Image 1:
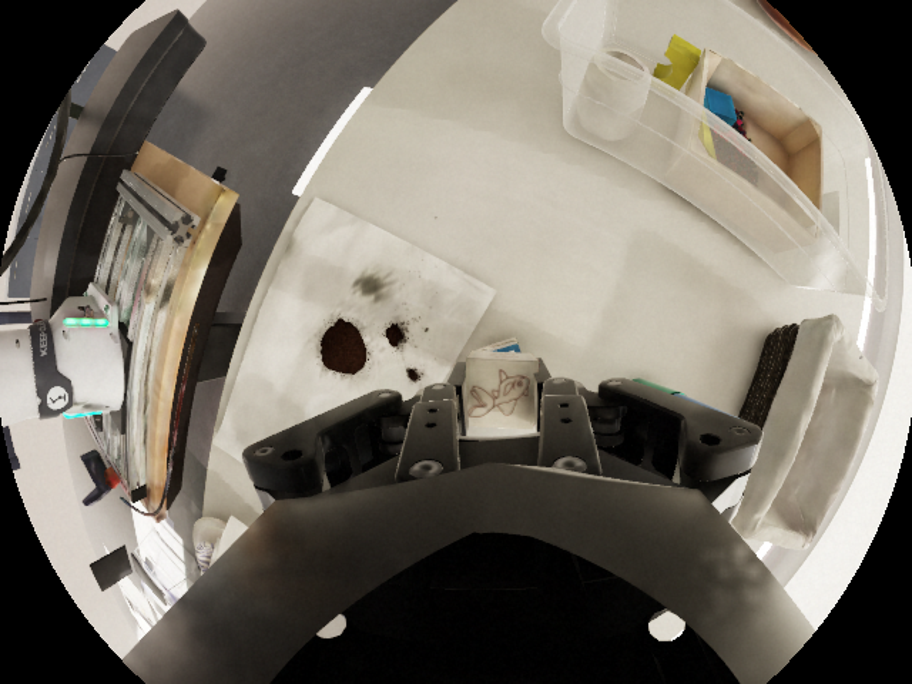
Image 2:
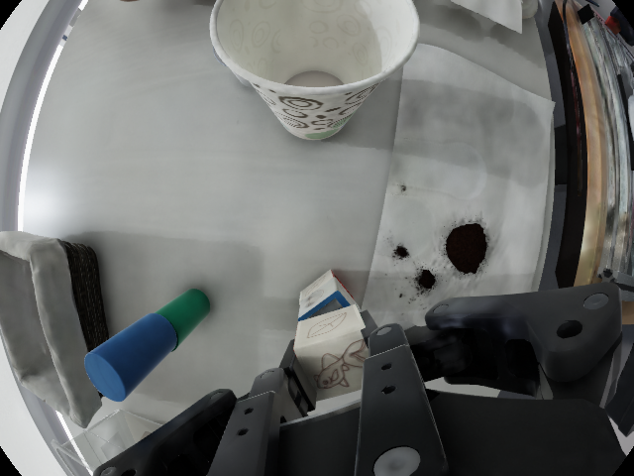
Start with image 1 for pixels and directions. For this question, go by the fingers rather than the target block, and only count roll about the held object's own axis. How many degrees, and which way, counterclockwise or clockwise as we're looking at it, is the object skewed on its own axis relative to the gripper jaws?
5.9 degrees clockwise
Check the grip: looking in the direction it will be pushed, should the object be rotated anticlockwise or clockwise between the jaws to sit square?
It should be rotated anticlockwise between the jaws.
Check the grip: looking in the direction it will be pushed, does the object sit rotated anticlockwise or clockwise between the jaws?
It sits rotated clockwise between the jaws.
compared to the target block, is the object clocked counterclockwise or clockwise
clockwise
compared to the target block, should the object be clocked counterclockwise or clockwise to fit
counterclockwise
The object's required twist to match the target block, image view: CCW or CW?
CCW
